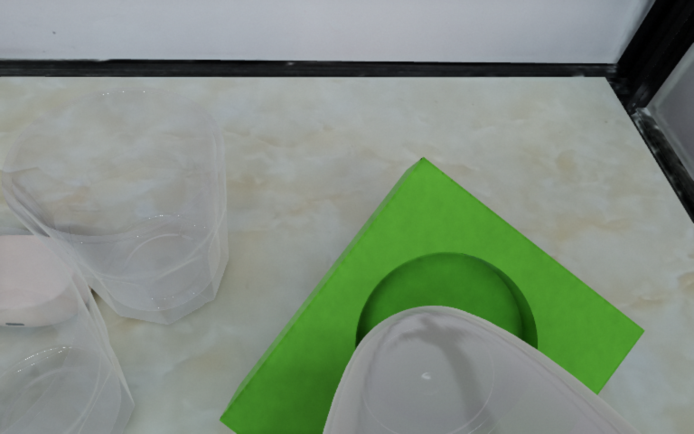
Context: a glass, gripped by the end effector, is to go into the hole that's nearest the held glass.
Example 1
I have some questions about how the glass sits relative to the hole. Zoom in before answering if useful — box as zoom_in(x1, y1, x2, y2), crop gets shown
zoom_in(260, 24, 670, 434)
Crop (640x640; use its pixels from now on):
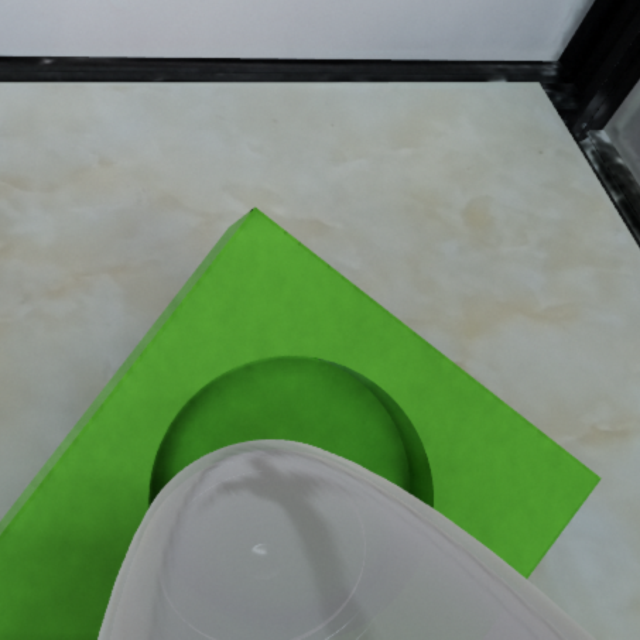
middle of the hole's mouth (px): [292, 499]
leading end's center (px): [261, 554]
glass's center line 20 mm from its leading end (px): [286, 623]
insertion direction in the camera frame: [-0.03, 0.03, 1.00]
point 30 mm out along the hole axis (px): [335, 541]
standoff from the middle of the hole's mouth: 9 mm
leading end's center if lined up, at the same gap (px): [303, 510]
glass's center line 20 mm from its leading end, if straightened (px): [285, 590]
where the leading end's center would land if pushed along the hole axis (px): [252, 541]
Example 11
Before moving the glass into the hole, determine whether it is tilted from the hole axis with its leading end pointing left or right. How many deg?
left, 1.1 deg
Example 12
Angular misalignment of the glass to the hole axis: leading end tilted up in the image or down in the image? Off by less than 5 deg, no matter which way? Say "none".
up
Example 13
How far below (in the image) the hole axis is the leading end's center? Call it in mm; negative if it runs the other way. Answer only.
+8
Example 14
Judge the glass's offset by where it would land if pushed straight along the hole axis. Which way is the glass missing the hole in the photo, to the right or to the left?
It's missing it to the left.
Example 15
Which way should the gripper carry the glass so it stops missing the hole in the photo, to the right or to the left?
It should carry it to the right.
